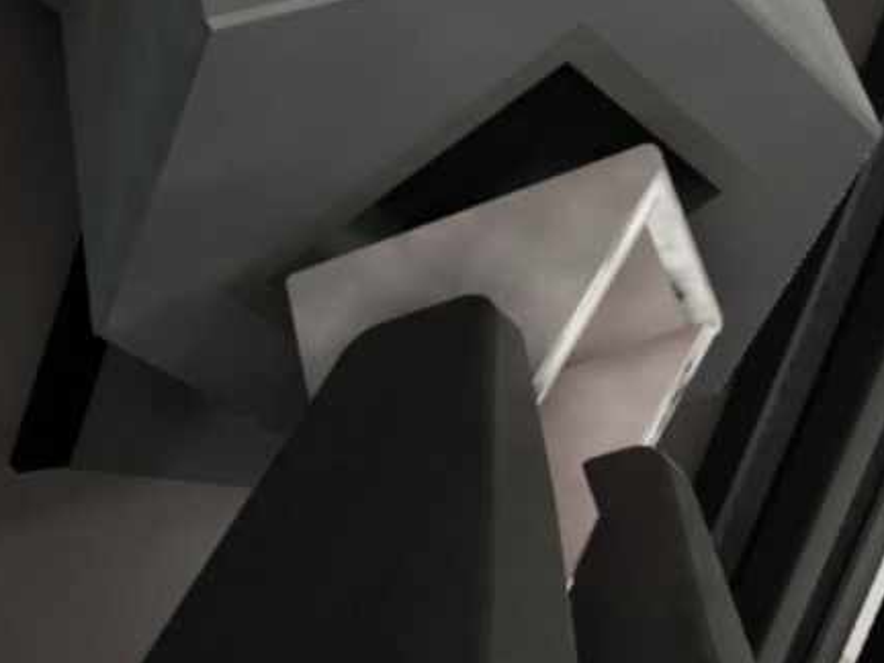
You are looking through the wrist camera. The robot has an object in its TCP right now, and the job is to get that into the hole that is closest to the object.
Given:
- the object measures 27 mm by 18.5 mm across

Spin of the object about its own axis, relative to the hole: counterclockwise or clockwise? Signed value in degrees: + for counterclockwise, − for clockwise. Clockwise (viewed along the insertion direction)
-21.5
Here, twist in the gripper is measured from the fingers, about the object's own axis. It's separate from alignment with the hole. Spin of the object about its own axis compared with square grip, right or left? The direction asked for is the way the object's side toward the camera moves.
right
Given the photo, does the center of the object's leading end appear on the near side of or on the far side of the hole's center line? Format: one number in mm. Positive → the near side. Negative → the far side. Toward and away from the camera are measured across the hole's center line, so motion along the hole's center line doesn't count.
0
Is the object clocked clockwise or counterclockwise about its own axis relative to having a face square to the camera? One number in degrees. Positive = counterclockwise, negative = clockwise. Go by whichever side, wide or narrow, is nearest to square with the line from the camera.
6.7
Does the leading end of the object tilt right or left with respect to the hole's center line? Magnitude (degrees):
left, 0.5 deg
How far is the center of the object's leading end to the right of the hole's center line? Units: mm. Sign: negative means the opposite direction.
0
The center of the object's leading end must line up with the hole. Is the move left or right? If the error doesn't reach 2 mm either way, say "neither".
neither
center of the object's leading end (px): (510, 288)
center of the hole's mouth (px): (498, 235)
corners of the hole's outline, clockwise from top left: (266, 281), (566, 61), (722, 192), (439, 388)
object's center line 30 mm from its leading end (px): (610, 634)
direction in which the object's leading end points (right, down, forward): [-0.28, -0.72, 0.64]
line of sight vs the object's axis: 49.0 deg
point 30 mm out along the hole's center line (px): (590, 566)
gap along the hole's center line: 5 mm
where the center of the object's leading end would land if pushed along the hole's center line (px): (496, 237)
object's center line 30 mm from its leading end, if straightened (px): (605, 634)
